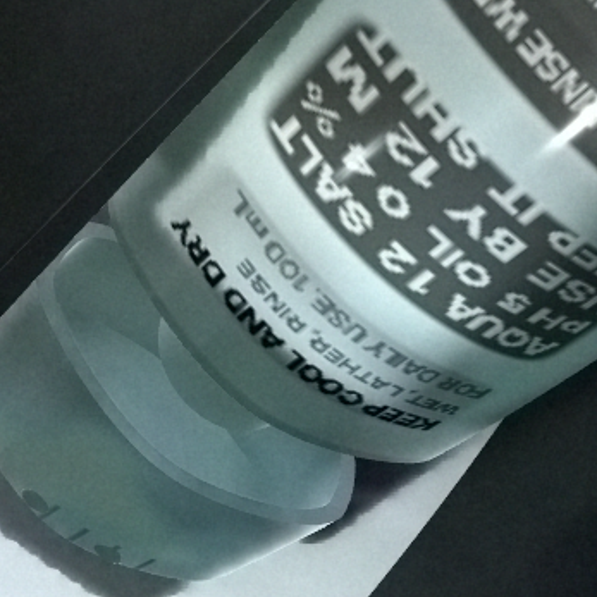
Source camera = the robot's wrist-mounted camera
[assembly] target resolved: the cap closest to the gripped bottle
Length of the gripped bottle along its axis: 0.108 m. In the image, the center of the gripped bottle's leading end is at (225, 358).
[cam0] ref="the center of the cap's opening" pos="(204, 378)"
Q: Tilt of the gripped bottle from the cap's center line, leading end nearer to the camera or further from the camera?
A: further
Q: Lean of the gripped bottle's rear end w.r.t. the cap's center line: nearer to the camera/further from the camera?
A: nearer
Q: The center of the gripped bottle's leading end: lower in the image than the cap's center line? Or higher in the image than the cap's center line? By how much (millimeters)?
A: 0 mm
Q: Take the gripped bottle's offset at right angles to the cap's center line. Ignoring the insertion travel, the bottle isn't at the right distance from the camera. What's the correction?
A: Bring it closer to the camera.
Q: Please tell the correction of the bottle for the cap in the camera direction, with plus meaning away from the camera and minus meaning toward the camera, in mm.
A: -2 mm
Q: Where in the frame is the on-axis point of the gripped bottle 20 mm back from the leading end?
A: (337, 273)
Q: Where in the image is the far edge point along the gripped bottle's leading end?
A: (268, 327)
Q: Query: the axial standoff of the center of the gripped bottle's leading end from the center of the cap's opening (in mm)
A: 2 mm
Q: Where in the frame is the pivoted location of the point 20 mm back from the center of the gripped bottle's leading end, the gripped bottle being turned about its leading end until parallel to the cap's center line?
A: (346, 266)
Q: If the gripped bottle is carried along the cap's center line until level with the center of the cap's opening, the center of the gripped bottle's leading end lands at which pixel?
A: (213, 367)
